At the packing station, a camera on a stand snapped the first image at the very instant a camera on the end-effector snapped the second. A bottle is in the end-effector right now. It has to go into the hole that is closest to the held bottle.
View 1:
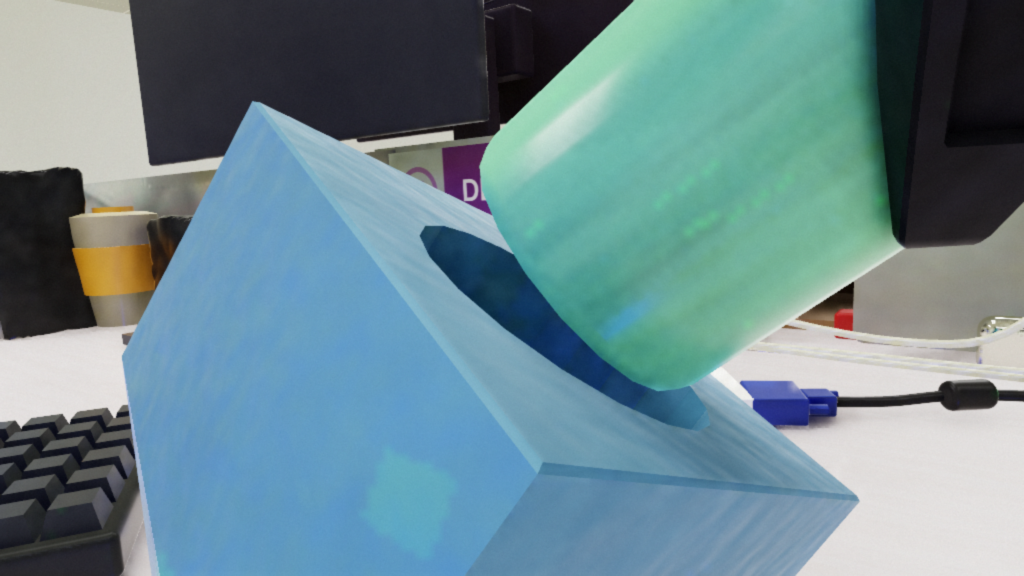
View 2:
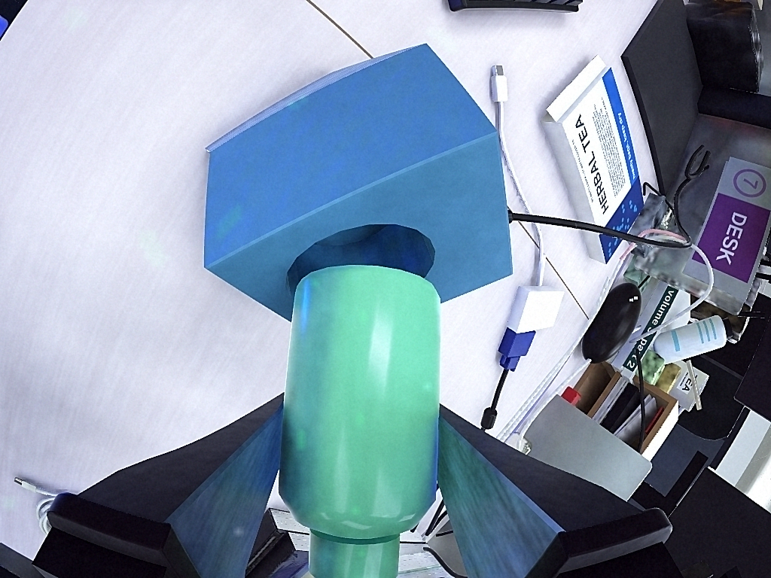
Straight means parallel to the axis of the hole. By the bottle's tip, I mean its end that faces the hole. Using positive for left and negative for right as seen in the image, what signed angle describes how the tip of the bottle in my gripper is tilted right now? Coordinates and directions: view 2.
-18°

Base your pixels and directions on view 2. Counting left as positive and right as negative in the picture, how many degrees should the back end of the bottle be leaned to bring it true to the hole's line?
-18°

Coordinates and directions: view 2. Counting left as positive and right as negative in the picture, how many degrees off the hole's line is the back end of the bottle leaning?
18°

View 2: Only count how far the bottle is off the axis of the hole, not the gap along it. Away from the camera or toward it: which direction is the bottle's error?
Toward the camera.

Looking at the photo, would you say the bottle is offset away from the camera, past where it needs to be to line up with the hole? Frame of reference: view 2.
No

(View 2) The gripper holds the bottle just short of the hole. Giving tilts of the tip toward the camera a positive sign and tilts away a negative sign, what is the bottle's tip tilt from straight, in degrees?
+8°

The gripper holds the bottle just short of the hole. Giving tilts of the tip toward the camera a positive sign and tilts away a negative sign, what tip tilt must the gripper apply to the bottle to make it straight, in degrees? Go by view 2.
-8°

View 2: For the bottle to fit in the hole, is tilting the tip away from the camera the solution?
Yes
